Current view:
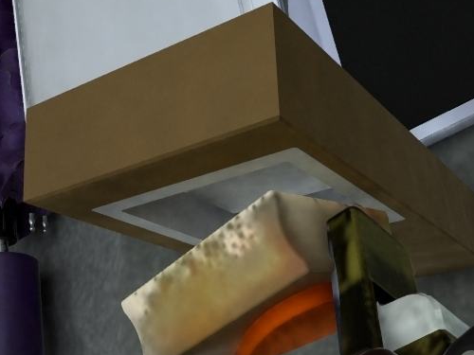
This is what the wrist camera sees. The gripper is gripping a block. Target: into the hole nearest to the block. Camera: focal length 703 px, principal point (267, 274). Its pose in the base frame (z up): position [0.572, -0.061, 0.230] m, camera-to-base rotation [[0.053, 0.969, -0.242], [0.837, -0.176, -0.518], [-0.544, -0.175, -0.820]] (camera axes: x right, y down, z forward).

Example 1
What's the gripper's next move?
Swing the block's back end 20° left and 4° farther from the camera, pivoting on its leading end. Turn it 6° clockwise, as seen from its back end. Shift the block 25.1 mm farther from the camera. Then push it straight in.
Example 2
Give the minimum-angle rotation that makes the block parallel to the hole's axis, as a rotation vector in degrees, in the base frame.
[0, -8, -19]
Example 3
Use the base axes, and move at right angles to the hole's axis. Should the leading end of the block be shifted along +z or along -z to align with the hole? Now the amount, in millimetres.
-z, 21.2 mm
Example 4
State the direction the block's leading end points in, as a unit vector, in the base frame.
[-0.94, -0.32, 0.13]
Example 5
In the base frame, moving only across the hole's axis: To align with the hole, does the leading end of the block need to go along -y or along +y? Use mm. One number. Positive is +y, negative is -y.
-13.6
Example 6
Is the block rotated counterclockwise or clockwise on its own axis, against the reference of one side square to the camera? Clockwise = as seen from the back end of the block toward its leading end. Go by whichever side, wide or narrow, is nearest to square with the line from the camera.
counterclockwise
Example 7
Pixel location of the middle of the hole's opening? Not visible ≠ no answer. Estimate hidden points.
(257, 214)
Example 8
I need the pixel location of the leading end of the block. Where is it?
(258, 253)
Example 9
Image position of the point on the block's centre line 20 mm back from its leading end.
(291, 328)
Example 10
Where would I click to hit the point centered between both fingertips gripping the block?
(284, 286)
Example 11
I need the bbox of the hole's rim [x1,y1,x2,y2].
[119, 161, 381, 252]
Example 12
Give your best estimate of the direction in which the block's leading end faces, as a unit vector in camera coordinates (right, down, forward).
[-0.39, -0.88, 0.28]
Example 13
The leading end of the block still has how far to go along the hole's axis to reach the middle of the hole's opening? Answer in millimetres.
18.4 mm
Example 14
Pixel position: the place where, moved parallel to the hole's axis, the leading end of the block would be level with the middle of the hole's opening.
(254, 181)
